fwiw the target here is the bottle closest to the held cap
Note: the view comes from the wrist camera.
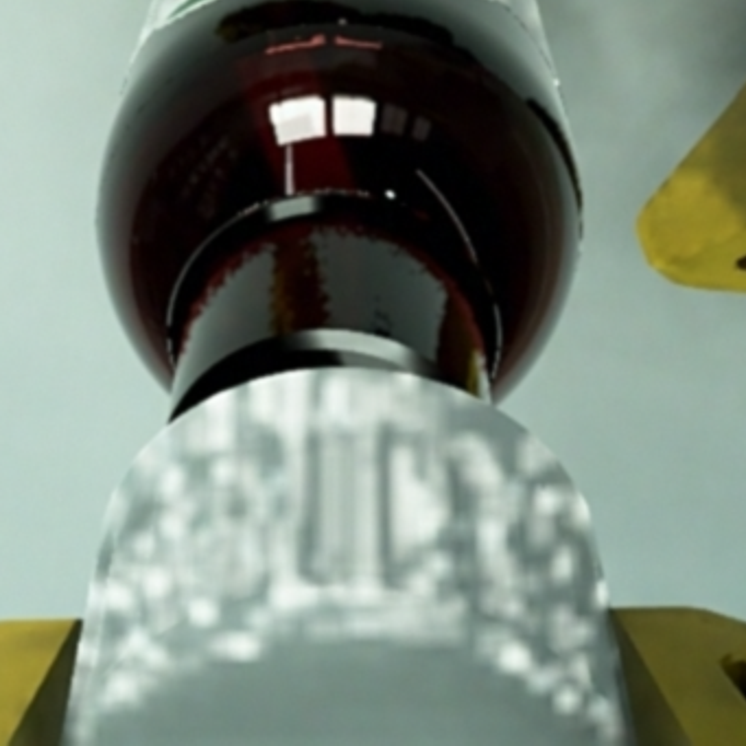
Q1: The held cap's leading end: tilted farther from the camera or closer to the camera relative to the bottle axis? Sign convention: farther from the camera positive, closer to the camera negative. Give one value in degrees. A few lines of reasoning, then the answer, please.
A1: Leading end at [346, 576]
10 mm back along its center line: [346, 701]
If it were straight, that would be at [344, 702]
The difference has a component of 0.8 px closer to the camera
At about 13.99 px/mm, that's 0.8 / 13.99 = 0.1 mm
Its back end leans asin(0.1 / 10) = 1° that way, so its leading end points farther from the camera
Answer: +1
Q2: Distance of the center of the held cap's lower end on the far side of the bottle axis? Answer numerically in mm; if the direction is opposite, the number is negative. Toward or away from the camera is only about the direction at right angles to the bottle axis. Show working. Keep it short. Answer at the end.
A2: Leading end at [346, 576], bottle at [328, 473]
Gap along the axis ≈ 23.5 mm
Pushed straight on, it lands at [350, 357]
Its miss has a component of 116.7 px closer to the camera
Scale that way ≈ 11.14 px/mm
Offset = 116.7 / 11.14 = 10.5 mm
Answer: -10.5
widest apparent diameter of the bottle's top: 339 px
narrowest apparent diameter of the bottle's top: 274 px
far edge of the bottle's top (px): [324, 606]
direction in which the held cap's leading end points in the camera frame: [0.05, -0.41, 0.91]
